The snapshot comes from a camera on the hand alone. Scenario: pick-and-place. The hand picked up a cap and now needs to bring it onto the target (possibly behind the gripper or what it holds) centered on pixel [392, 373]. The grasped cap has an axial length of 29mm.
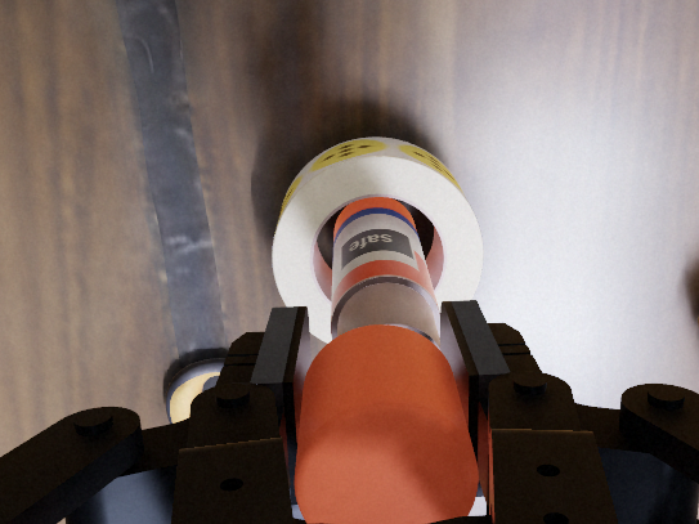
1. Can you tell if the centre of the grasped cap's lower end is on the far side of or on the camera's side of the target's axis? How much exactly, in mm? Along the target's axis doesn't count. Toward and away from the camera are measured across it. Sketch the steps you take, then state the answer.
Leading end at [379, 395], target at [392, 373]
Gap along the axis ≈ 30.0 mm
Pushed straight on, it lands at [373, 324]
Its miss has a component of 50.9 px towards the camera
Scale that way ≈ 4.2 px/mm
Offset = 50.9 / 4.2 = 12.1 mm
=> 12.1 mm to the camera's side

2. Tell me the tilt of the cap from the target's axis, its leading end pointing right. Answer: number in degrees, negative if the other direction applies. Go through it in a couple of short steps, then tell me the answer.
Leading end at [379, 395]
20 mm back along its center line: [384, 455]
If it were straight, that would be at [385, 459]
The difference has a component of 0.3 px left
At about 6.53 px/mm, that's 0.3 / 6.53 = 0.0 mm
Its rear end leans asin(0.0 / 20) = 0° that way
=> 0

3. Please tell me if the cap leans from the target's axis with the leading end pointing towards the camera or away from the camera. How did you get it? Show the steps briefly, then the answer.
Leading end at [379, 395]
20 mm back along its center line: [384, 455]
If it were straight, that would be at [385, 459]
The difference has a component of 4.0 px towards the camera
At about 5.54 px/mm, that's 4.0 / 5.54 = 0.7 mm
Its rear end leans asin(0.7 / 20) = 2° that way, so its leading end points away from the camera
=> away
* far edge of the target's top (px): [396, 421]
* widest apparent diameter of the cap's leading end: 153 px
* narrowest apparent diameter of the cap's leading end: 136 px
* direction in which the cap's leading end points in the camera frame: [-0.05, -0.34, 0.94]
